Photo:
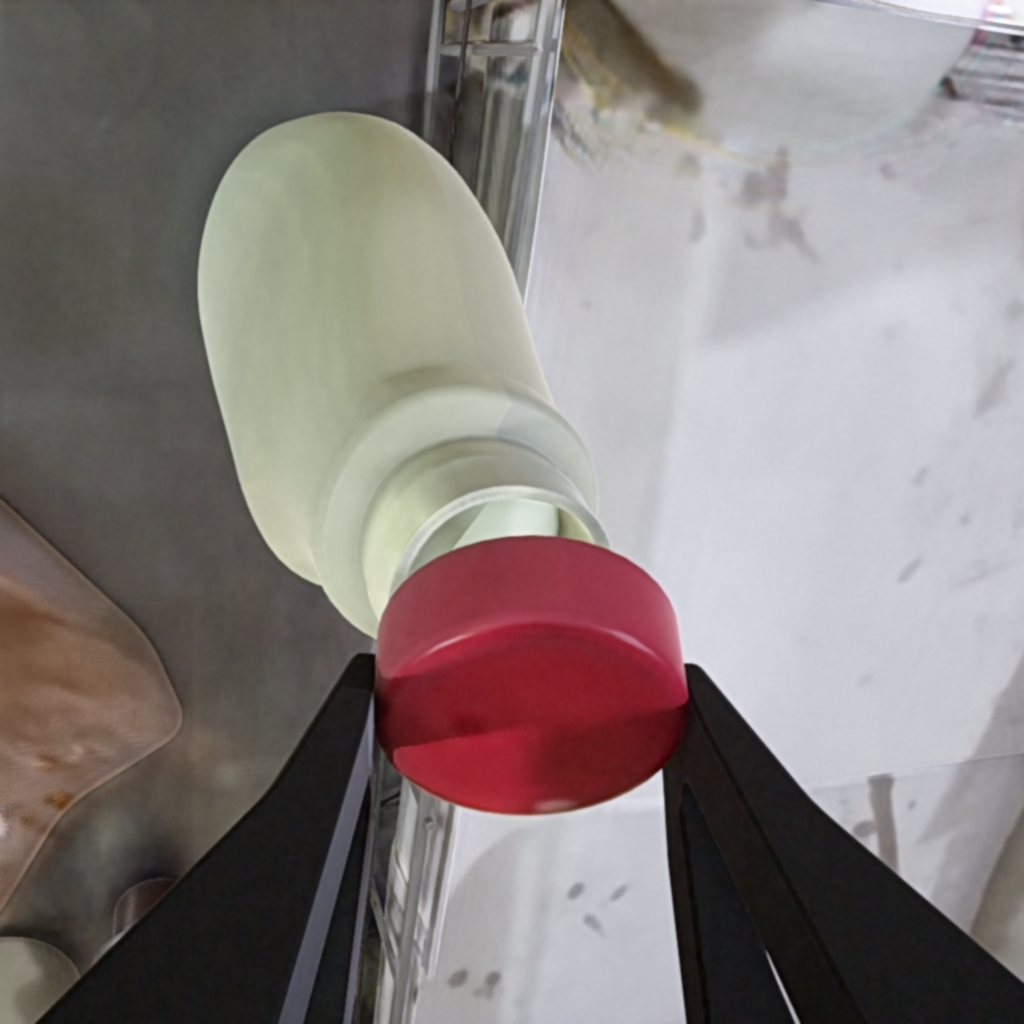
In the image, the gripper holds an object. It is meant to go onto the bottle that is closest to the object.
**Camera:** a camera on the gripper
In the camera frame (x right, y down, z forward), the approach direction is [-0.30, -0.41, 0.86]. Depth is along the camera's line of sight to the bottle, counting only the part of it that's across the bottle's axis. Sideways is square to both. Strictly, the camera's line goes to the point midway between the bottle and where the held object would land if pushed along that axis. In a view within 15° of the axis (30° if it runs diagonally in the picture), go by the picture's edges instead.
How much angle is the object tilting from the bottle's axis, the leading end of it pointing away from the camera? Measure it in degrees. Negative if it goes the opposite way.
-7

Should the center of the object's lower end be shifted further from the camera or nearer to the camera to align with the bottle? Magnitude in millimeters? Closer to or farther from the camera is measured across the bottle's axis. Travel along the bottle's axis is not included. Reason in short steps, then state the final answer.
Leading end at (527, 644), bottle at (503, 594)
Gap along the axis ≈ 13.5 mm
Pushed straight on, it lands at (497, 593)
Its miss has a component of 3.5 px nearer to the camera
Scale that way ≈ 6.02 px/mm
Offset = 3.5 / 6.02 = 0.6 mm
Answer: further, 0.6 mm

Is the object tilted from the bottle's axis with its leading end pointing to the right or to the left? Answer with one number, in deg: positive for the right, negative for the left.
22

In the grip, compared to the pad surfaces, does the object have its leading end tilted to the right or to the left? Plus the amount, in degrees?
0 degrees

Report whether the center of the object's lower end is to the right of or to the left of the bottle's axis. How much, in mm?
left, 0.7 mm

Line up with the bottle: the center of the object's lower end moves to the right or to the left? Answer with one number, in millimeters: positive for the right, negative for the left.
0.7
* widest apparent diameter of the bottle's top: 240 px
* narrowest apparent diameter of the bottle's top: 198 px
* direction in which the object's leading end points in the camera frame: [-0.02, -0.66, 0.75]
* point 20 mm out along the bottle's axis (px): (551, 671)
